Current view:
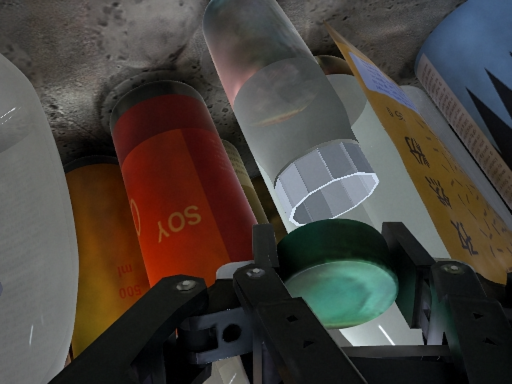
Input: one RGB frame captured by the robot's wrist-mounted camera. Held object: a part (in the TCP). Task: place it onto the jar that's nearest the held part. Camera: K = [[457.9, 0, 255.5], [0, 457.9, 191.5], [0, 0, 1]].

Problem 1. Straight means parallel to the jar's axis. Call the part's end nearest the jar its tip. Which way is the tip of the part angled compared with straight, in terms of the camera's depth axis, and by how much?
Away from the camera, 25°
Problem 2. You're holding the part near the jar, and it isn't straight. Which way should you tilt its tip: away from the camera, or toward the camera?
toward
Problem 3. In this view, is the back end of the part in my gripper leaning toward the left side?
Yes
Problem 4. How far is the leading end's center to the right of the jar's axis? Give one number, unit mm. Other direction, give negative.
-11
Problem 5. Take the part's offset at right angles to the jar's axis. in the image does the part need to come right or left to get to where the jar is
right
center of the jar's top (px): [334, 200]
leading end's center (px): [328, 257]
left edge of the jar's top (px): [290, 222]
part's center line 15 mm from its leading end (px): [334, 292]
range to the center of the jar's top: 17.5 cm
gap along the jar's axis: 19 mm
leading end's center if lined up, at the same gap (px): [357, 244]
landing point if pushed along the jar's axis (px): [306, 212]
